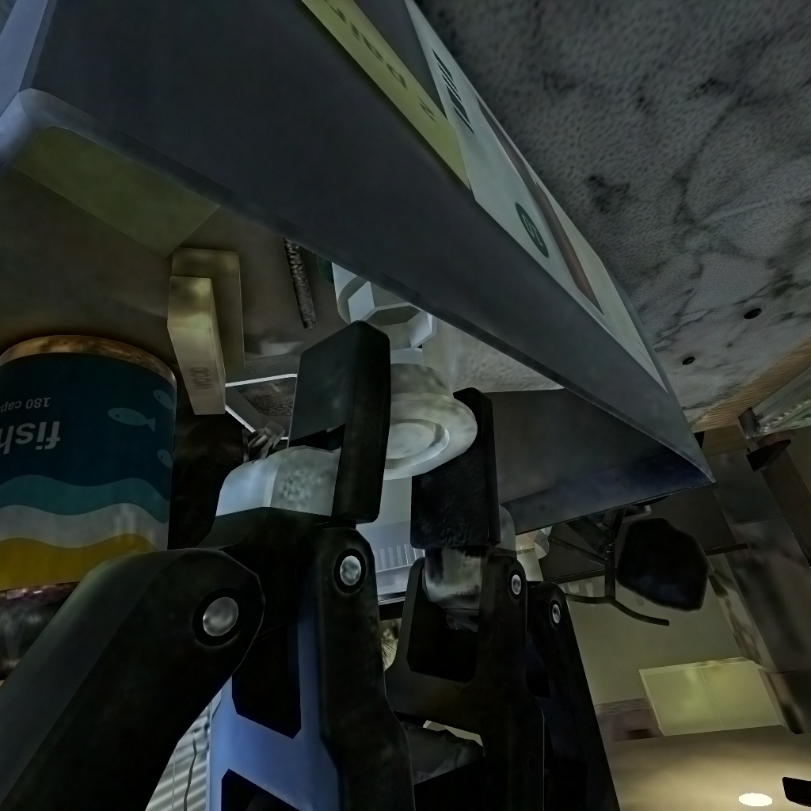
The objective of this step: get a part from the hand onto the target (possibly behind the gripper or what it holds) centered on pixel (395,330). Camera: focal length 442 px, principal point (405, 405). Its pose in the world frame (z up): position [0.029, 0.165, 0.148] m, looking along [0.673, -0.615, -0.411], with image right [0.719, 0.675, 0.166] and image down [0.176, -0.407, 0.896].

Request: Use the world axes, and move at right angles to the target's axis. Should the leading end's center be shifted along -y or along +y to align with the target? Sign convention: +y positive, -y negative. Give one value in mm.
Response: 2.4
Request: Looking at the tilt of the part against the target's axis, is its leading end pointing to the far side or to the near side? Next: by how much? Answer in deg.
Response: 9 degrees to the far side
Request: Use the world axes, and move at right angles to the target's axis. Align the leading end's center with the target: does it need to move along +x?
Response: yes
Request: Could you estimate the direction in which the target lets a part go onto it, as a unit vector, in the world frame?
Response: [0.00, 0.00, -1.00]
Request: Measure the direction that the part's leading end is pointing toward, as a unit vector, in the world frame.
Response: [0.11, -0.11, -0.99]
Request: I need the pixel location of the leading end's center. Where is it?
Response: (392, 400)
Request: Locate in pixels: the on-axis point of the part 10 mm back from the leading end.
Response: (398, 437)
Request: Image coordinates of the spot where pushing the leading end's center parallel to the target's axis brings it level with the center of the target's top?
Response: (380, 331)
